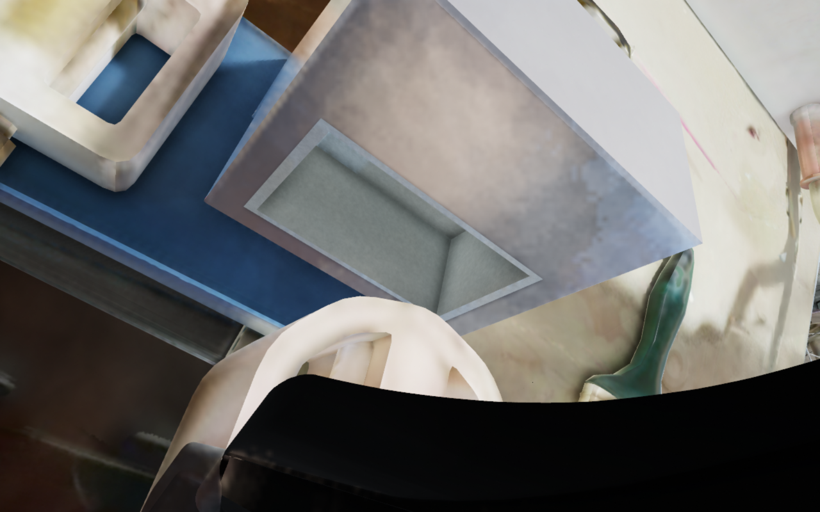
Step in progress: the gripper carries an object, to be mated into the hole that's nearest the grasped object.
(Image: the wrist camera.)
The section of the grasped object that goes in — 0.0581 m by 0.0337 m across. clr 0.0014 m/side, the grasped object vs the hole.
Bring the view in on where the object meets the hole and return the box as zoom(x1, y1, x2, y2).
zoom(120, 2, 630, 512)
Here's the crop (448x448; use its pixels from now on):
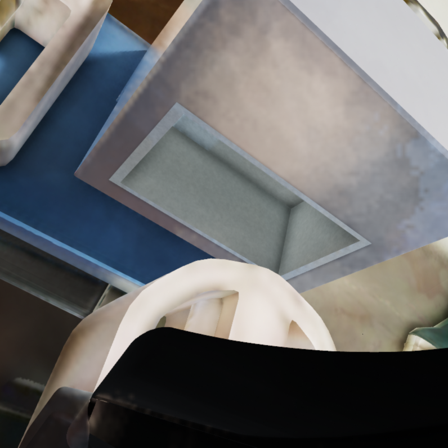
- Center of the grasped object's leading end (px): (232, 287)
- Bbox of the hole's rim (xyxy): [120, 113, 360, 277]
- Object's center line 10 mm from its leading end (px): (222, 323)
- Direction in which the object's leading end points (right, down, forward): [0.22, -0.83, 0.52]
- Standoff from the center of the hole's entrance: 24.1 mm
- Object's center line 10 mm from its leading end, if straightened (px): (222, 322)
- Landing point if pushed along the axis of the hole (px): (251, 214)
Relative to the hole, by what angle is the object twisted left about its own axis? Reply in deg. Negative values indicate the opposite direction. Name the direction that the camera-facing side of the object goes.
0
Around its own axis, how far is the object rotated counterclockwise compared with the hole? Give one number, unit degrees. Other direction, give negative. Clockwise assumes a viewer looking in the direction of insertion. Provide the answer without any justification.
0
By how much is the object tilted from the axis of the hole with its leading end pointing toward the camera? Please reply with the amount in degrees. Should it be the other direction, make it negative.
5
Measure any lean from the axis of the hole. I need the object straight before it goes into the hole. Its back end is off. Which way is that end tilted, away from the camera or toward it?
Away from the camera.
